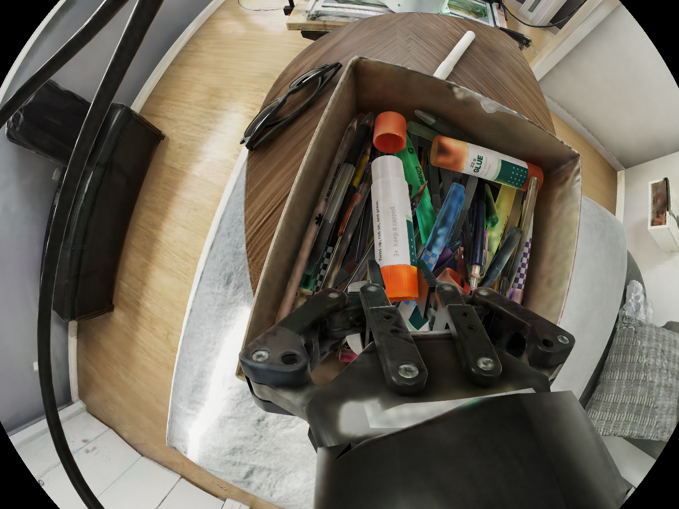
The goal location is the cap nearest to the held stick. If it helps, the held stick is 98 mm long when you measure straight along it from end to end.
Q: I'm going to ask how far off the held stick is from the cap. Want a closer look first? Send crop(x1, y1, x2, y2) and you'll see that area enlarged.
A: crop(280, 100, 450, 270)
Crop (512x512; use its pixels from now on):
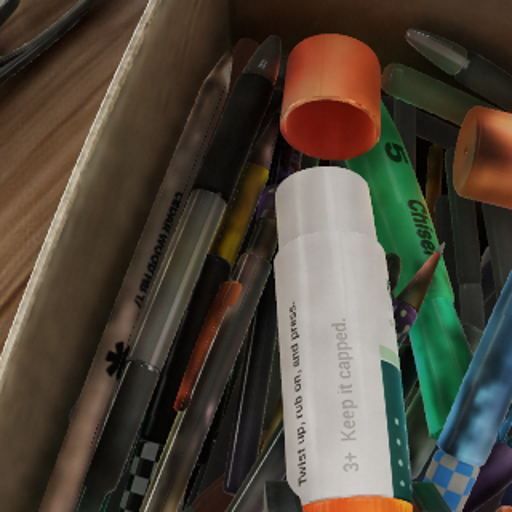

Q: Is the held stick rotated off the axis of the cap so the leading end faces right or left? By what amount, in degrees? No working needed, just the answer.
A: Left, 9 degrees

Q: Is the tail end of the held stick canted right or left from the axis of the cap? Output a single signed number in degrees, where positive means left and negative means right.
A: -9

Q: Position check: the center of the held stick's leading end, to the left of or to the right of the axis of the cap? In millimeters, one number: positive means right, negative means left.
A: -1

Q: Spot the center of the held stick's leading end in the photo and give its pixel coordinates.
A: (322, 195)

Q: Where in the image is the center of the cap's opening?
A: (330, 130)

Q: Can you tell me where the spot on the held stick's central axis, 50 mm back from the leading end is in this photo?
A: (341, 379)

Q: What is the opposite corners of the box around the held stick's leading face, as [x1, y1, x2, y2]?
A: [275, 166, 368, 221]

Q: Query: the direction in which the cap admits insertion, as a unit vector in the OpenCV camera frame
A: [0.15, -0.95, 0.26]

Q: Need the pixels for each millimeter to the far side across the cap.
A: 2.4

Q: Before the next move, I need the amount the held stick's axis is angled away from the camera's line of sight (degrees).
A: 54 degrees

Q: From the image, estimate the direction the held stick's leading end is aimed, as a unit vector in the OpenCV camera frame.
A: [-0.01, -0.96, 0.29]

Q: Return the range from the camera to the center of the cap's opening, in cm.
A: 21.2 cm

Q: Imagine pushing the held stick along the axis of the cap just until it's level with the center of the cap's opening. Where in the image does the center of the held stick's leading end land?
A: (326, 130)

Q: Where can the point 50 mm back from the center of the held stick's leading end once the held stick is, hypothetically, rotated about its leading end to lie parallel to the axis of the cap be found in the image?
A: (305, 379)

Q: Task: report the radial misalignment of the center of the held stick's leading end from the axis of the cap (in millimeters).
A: 1 mm
